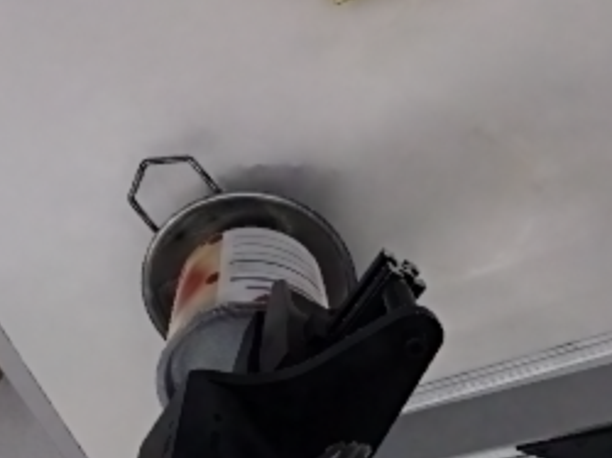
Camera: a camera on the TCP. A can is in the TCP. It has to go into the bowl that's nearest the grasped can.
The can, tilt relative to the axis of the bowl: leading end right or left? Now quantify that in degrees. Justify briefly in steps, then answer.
Leading end at [251, 290]
10 mm back along its center line: [251, 304]
If it were straight, that would be at [249, 303]
The difference has a component of 1.7 px right
At about 2.36 px/mm, that's 1.7 / 2.36 = 0.7 mm
Its tail end leans asin(0.7 / 10) = 4° that way, so its leading end points left
Answer: 4° left

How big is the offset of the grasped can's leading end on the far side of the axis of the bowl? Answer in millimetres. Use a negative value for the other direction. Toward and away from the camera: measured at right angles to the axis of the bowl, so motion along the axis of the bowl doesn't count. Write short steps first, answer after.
Leading end at [251, 290], bowl at [248, 292]
Gap along the axis ≈ 6.4 mm
Pushed straight in, it lands at [251, 282]
Its miss has a component of 9.8 px toward the camera
Scale that way ≈ 1.9 px/mm
Offset = 9.8 / 1.9 = 5.2 mm
Answer: -5.2

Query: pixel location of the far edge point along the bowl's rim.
[238, 372]

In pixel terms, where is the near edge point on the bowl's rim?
[259, 200]

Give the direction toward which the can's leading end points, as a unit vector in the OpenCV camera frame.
[-0.01, -0.38, 0.93]

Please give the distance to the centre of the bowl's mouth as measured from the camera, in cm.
25.7 cm
